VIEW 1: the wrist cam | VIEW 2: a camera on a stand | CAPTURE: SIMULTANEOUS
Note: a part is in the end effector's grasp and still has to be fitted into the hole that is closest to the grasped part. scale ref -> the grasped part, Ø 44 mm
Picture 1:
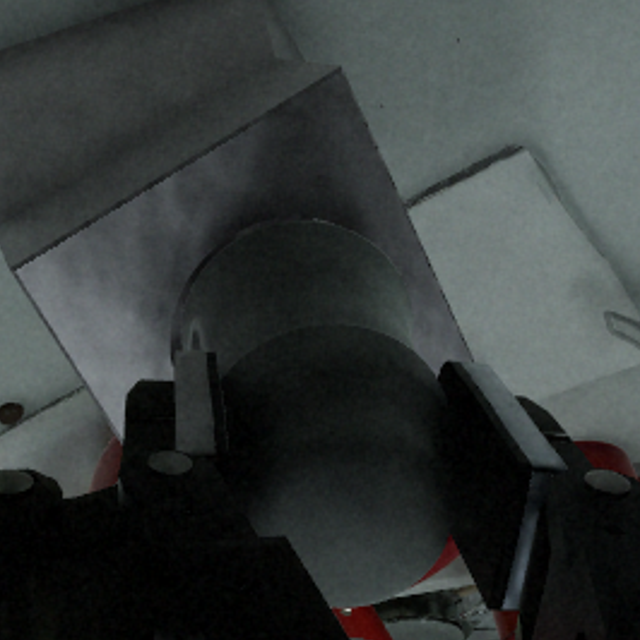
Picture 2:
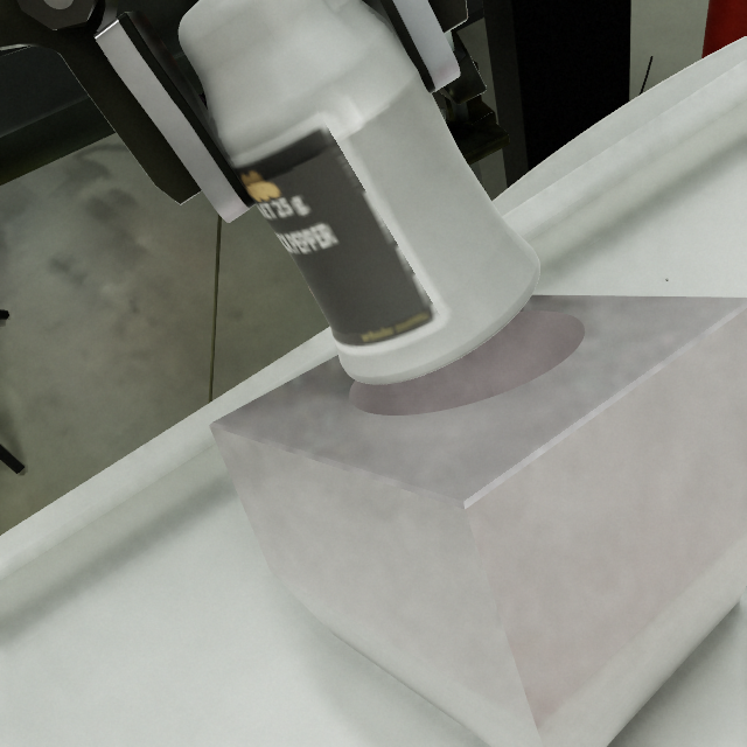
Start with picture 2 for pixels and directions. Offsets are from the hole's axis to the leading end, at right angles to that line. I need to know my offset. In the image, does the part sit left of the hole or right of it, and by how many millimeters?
Left of it, 2 mm

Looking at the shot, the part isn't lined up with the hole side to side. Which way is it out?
Left

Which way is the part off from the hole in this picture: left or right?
left

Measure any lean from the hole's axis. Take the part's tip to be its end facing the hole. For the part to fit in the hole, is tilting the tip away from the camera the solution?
No

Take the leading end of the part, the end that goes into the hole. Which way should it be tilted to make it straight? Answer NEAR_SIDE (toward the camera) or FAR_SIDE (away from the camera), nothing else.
NEAR_SIDE

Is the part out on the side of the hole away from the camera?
Yes

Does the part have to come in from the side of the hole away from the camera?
Yes

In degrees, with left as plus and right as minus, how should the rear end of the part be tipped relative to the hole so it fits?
-12°

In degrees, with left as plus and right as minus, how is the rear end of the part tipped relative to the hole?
+12°
